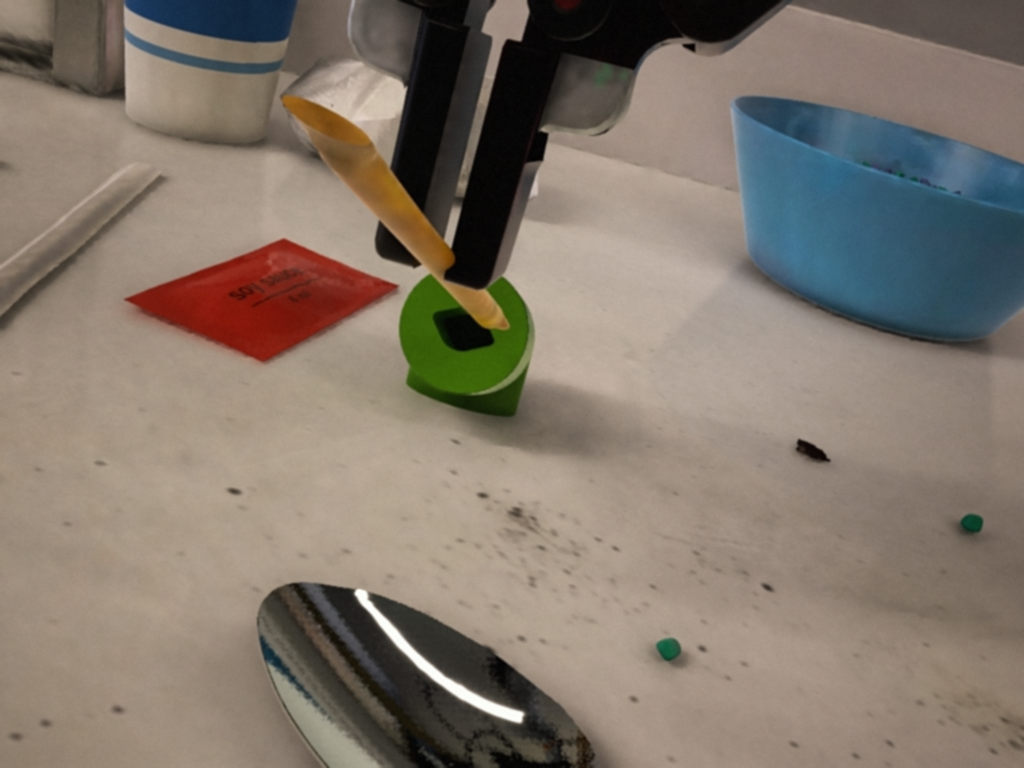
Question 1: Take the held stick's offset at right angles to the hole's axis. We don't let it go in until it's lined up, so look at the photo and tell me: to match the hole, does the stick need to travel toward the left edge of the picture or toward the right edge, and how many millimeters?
Toward the left edge, 8.8 mm
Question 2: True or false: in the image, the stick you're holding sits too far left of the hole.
False
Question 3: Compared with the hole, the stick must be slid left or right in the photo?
Left
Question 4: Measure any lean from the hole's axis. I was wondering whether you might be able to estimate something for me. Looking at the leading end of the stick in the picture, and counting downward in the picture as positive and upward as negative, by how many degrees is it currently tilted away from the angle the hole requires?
+2°
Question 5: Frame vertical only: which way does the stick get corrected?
Toward the bottom
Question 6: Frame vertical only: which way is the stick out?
Toward the top
